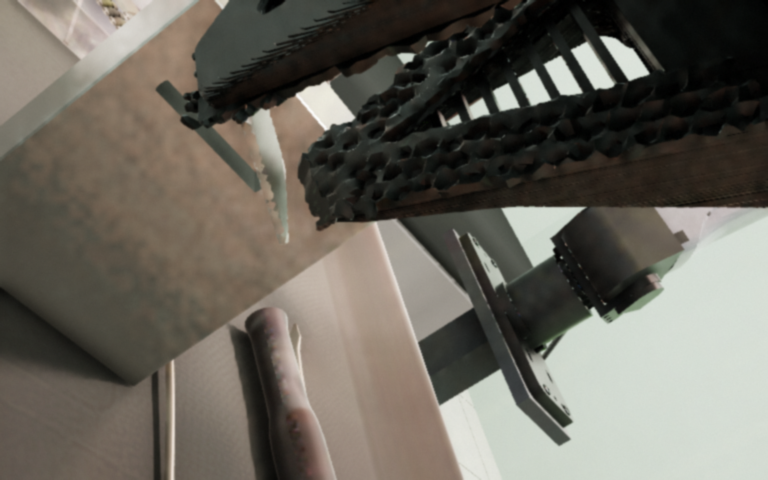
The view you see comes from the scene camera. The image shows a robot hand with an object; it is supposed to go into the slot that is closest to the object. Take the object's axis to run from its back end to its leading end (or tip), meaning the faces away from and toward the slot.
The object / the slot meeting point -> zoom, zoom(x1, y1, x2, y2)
zoom(70, 0, 410, 340)
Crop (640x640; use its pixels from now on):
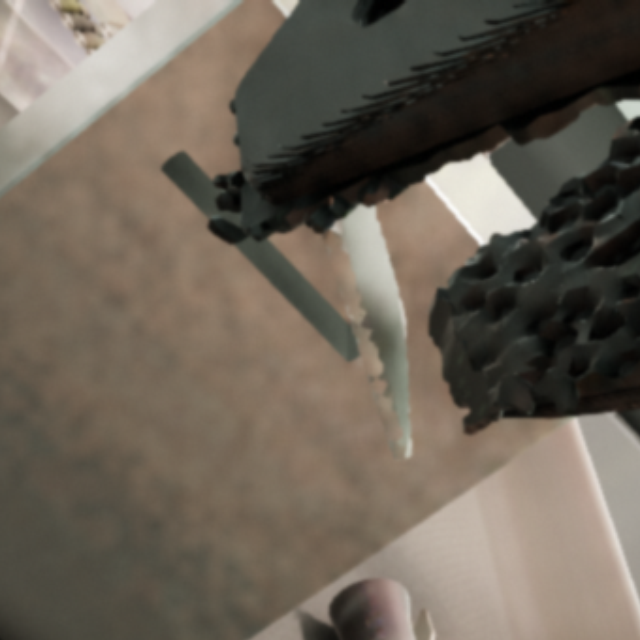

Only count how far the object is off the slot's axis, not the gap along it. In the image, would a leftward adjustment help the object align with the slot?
Yes

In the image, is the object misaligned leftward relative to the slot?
No
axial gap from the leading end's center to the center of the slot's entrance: 32 mm
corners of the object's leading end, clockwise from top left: (314, 59), (333, 56), (406, 314), (390, 316)
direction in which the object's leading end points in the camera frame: [-0.11, -0.74, 0.66]

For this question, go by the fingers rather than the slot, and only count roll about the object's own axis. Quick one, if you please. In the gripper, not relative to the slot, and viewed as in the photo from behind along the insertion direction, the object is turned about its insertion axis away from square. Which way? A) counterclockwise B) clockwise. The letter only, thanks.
B

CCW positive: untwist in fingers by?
+25°
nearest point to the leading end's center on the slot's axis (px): (253, 403)

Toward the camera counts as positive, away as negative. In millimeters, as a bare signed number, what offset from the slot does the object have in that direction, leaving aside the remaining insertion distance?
22

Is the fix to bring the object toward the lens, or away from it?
Away from the lens, 22 mm.
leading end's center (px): (364, 197)
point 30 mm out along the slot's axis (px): (254, 392)

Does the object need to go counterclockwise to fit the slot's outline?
Yes

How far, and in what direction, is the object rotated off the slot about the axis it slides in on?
27 degrees clockwise

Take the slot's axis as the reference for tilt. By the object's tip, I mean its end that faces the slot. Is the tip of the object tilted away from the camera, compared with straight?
No

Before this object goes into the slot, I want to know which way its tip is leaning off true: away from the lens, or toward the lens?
Toward the lens
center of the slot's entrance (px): (269, 261)
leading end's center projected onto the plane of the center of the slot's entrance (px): (363, 80)
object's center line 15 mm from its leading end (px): (366, 311)
